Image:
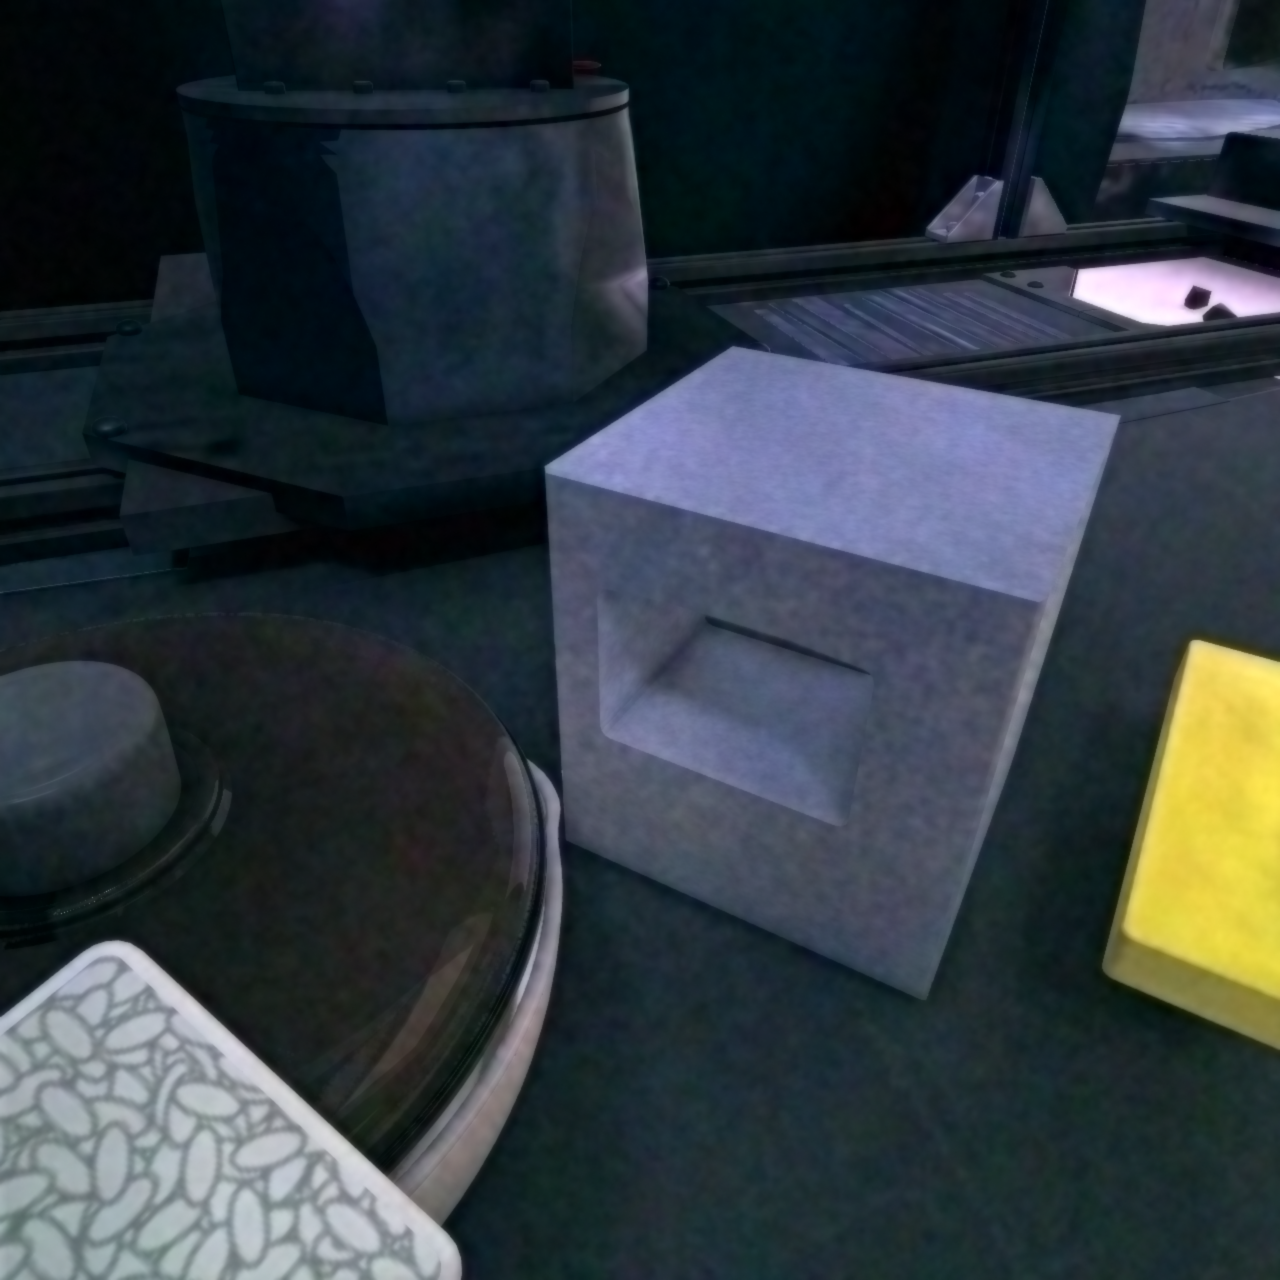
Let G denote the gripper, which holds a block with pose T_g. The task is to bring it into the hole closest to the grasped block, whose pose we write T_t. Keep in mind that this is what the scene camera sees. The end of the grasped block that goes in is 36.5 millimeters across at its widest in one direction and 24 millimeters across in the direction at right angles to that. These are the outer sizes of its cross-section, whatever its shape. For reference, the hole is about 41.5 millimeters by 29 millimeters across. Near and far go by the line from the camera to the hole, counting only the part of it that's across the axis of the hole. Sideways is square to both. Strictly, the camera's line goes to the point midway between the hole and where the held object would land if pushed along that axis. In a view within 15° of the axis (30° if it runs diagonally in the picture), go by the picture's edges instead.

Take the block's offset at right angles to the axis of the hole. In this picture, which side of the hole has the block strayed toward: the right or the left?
It has strayed toward the left.

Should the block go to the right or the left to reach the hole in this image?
The right

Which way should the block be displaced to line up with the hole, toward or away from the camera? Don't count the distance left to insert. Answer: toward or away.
away

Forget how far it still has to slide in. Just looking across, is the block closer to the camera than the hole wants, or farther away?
closer

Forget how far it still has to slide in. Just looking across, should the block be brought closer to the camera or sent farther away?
farther away

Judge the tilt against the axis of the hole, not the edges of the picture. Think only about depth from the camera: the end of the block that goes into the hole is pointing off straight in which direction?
Toward the camera
